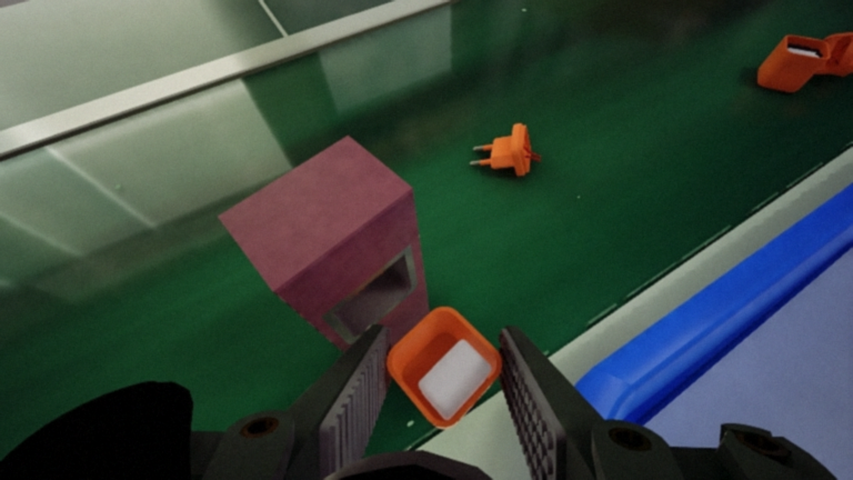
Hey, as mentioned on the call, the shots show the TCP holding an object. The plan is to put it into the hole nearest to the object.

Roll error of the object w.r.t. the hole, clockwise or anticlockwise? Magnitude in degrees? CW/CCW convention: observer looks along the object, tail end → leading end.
anticlockwise, 1 degree
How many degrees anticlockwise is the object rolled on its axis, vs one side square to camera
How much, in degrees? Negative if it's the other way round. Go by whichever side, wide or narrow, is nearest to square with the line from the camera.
-6
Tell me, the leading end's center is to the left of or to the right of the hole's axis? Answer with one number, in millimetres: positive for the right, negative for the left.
0
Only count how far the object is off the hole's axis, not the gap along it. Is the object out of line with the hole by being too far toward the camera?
No
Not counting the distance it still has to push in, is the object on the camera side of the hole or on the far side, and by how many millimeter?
On the far side, 11 mm.
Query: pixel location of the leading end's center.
(416, 339)
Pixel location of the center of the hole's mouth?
(378, 299)
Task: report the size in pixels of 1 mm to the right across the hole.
2.5
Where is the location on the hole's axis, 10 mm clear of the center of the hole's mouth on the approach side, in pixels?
(393, 316)
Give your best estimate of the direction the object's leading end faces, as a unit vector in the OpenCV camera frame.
[-0.68, -0.61, 0.41]
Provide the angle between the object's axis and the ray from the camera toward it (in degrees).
76 degrees
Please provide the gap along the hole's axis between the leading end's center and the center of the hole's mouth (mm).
20 mm
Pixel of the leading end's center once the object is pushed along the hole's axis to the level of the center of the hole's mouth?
(385, 305)
